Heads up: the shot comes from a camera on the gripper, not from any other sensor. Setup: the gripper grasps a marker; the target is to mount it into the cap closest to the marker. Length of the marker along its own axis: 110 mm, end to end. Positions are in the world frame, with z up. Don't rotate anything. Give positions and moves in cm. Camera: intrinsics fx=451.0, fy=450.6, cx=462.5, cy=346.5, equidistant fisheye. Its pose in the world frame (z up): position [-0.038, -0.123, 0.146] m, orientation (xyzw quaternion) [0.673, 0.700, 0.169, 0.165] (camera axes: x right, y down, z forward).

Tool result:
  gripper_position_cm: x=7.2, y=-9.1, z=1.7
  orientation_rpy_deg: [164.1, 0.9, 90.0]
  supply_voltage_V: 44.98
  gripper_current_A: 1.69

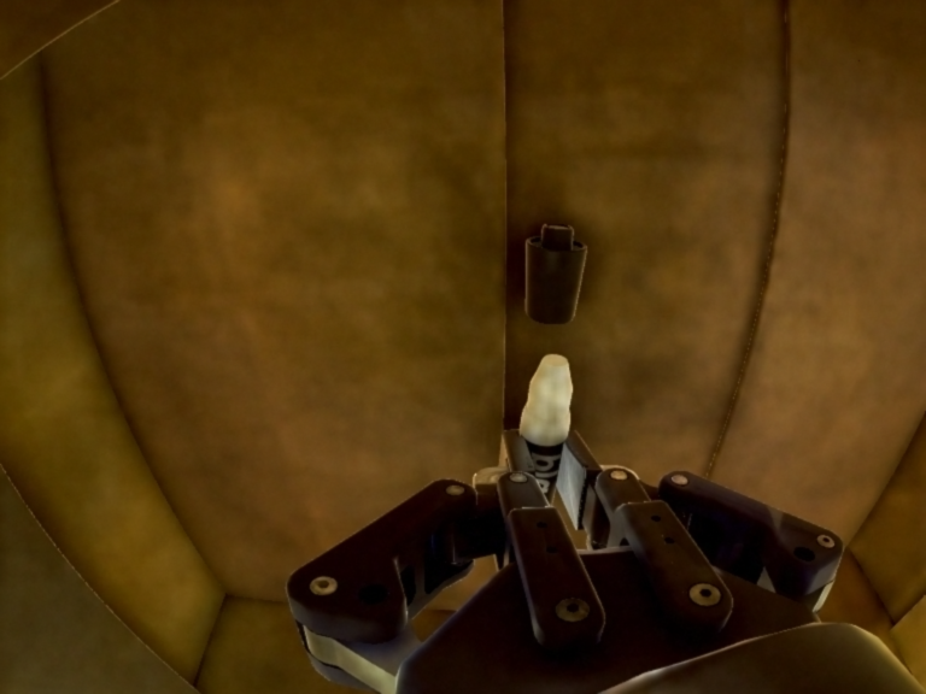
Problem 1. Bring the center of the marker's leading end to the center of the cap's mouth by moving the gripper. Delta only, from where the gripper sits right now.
x=-1.5, y=-0.3, z=-0.2

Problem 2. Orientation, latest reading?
[164.1, 0.9, 90.0]
